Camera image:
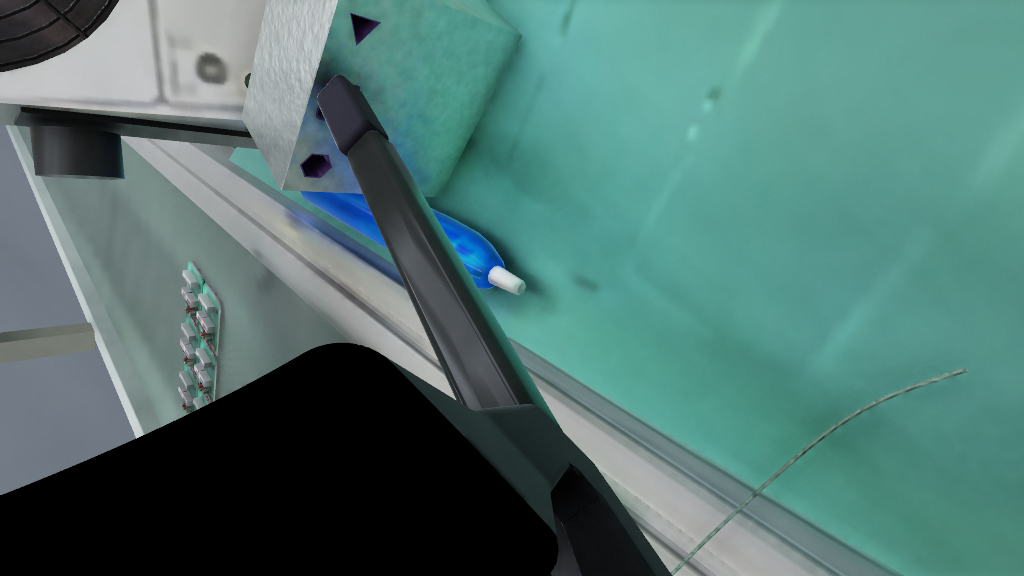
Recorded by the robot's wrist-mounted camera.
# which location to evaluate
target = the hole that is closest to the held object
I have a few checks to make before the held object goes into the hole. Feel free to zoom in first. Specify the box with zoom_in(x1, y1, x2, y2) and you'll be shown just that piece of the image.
zoom_in(250, 20, 430, 200)
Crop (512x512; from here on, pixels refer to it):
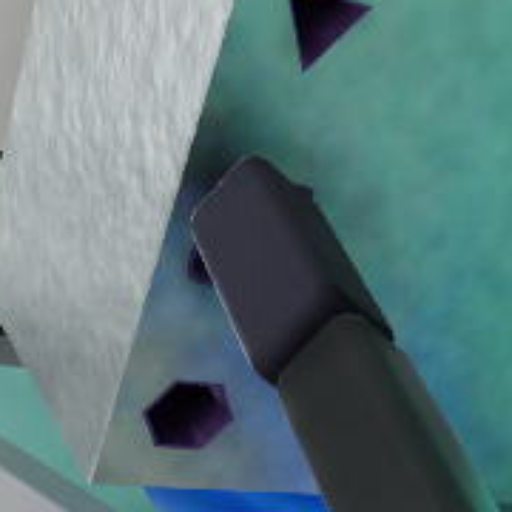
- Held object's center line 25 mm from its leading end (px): (297, 304)
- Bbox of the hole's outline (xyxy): [188, 174, 308, 290]
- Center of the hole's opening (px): (248, 235)
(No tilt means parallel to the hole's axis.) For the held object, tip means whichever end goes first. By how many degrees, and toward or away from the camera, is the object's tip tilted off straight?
14 degrees, away from the camera.
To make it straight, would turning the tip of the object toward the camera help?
Yes
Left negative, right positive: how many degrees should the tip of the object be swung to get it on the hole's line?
-4°
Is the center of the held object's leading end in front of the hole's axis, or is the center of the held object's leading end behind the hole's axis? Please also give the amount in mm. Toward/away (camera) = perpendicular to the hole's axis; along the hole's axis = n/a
6 mm in front
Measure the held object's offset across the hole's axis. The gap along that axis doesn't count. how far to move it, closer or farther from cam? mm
farther, 6 mm
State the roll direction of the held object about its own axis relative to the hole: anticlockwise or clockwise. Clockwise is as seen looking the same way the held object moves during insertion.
Clockwise
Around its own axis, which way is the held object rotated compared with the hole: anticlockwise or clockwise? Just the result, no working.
Clockwise
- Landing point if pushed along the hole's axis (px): (236, 192)
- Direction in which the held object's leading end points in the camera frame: [-0.43, -0.65, 0.63]
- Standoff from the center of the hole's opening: 4 mm
